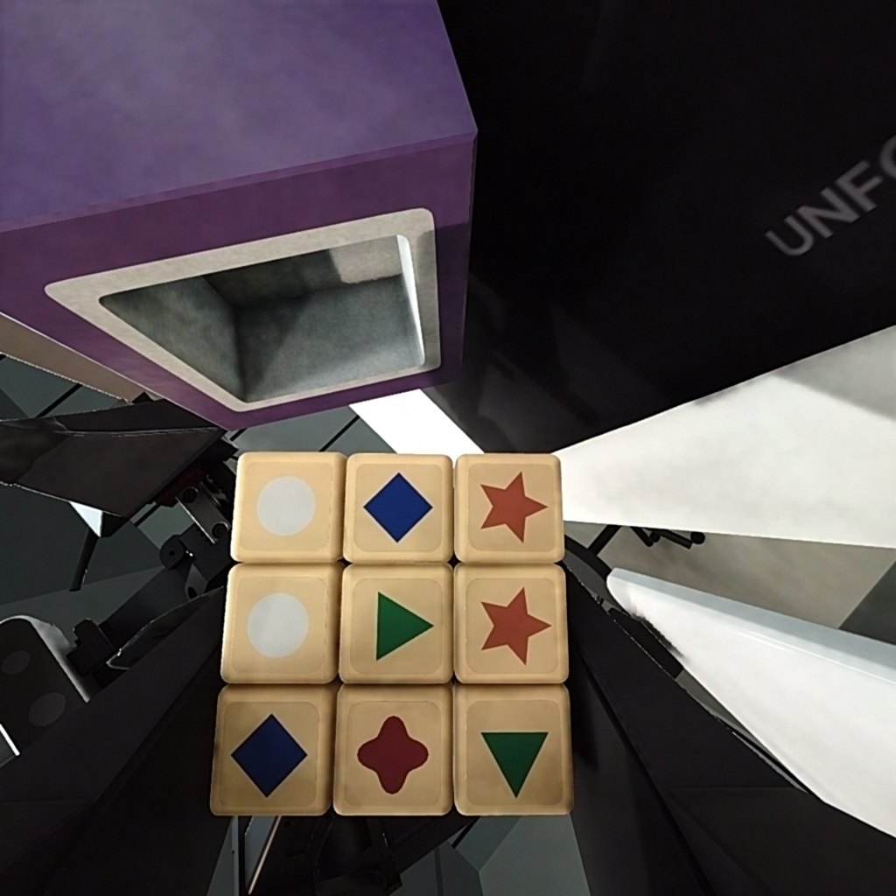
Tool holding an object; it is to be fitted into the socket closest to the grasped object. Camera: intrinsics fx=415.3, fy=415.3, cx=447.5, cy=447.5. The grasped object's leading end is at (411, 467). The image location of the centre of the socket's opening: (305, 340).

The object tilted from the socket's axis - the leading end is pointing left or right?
right
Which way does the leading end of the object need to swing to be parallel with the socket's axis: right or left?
left
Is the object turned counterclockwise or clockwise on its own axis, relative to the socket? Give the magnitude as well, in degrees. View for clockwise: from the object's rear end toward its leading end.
clockwise, 0.7 deg
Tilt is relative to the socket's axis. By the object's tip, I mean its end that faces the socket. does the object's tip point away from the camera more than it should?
no
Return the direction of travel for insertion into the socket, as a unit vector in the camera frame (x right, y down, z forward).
[-0.23, -0.95, 0.22]
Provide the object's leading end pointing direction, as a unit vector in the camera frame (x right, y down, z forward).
[0.00, -0.99, 0.16]
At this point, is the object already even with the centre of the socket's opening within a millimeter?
no
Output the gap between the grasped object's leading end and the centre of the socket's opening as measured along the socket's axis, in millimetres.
37.8 mm
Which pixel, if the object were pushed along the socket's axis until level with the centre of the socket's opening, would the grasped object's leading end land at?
(381, 329)
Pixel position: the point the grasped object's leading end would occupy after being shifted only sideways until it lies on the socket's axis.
(330, 484)
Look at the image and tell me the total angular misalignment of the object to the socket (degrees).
13.8 deg
